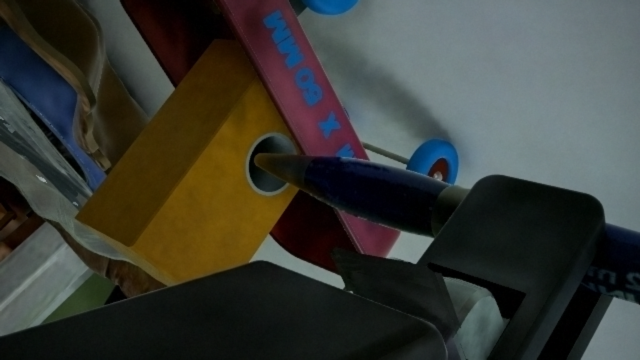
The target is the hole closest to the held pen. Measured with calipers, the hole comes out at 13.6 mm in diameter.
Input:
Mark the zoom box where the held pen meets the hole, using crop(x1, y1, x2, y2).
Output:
crop(140, 70, 380, 310)
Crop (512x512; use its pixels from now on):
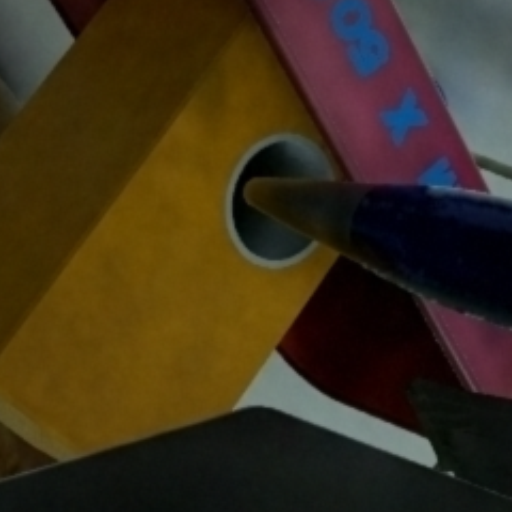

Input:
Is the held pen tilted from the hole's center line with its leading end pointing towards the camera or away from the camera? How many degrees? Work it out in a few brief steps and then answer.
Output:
Leading end at (250, 190)
20 mm back along its center line: (389, 229)
If it were straight, that would be at (371, 222)
The difference has a component of 20.9 px away from the camera
At about 7.7 px/mm, that's 20.9 / 7.7 = 2.7 mm
Its tail end leans asin(2.7 / 20) = 8° that way, so its leading end points towards the camera
=> 8 degrees towards

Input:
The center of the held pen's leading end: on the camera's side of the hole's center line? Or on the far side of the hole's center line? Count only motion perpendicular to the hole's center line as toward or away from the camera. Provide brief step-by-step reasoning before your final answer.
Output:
Leading end at (250, 190), hole at (281, 201)
Gap along the axis ≈ 5.9 mm
Pushed straight in, it lands at (219, 181)
Its miss has a component of 65.5 px towards the camera
Scale that way ≈ 7.28 px/mm
Offset = 65.5 / 7.28 = 9.0 mm
=> Camera's side

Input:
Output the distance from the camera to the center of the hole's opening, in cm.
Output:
18.2 cm

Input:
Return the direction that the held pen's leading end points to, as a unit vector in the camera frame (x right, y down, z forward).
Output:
[-0.73, -0.21, 0.65]

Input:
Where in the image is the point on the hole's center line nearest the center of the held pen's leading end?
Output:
(313, 209)

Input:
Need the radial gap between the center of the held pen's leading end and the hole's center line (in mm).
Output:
9.0
